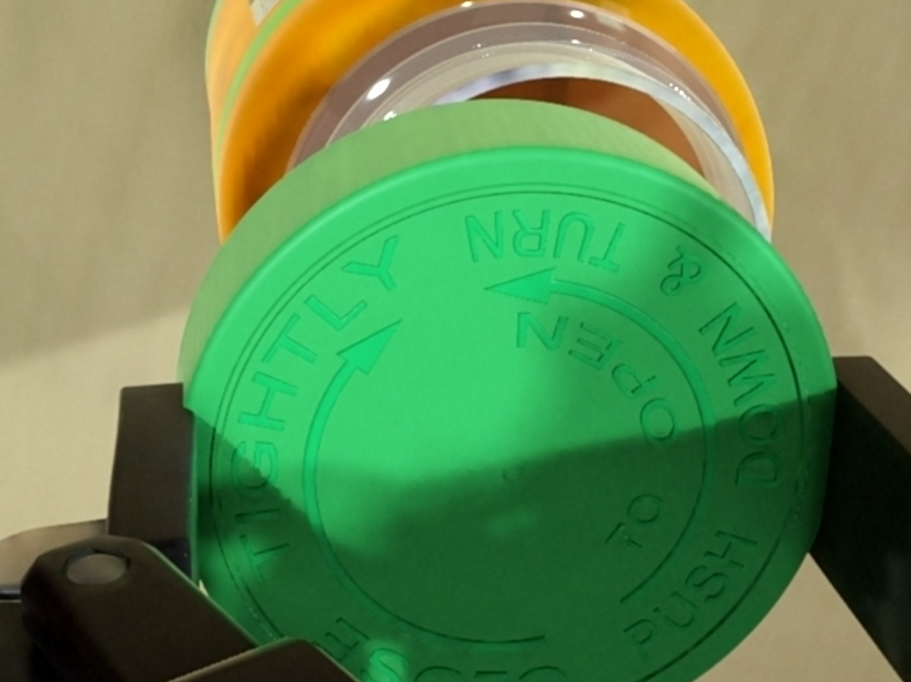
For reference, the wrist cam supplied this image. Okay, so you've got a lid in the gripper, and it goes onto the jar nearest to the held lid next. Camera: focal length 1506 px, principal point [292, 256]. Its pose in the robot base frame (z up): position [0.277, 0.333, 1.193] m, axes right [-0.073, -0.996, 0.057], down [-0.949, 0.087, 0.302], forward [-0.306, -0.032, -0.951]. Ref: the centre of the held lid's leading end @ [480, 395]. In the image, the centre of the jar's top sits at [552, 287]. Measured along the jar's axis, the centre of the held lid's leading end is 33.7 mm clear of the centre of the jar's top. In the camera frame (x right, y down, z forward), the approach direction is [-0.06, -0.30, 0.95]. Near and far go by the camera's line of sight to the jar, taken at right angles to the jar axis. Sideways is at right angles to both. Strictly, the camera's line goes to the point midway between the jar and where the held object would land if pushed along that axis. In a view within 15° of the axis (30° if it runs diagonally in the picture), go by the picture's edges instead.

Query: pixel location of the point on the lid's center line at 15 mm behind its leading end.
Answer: [505, 455]
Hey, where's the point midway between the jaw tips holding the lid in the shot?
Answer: [484, 427]
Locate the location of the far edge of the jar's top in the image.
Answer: [650, 464]
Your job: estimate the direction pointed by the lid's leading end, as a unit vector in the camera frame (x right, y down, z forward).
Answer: [-0.06, -0.33, 0.94]
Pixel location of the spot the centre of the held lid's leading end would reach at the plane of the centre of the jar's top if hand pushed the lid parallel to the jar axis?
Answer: [436, 299]
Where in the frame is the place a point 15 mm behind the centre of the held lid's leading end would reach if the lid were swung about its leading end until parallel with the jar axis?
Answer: [505, 451]
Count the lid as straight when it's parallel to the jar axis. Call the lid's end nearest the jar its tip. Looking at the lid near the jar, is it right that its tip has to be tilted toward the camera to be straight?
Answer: No
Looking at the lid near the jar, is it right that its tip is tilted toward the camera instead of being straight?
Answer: Yes
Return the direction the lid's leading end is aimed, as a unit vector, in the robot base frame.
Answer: [0.03, 0.00, -1.00]
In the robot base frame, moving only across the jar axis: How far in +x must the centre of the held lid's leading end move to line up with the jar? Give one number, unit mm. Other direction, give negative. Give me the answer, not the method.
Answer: 0
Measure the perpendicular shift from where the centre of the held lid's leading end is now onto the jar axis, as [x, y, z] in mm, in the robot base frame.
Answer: [0.2, -15.9, 0.0]
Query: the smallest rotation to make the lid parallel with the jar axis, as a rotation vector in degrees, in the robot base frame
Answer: [0, 2, 0]
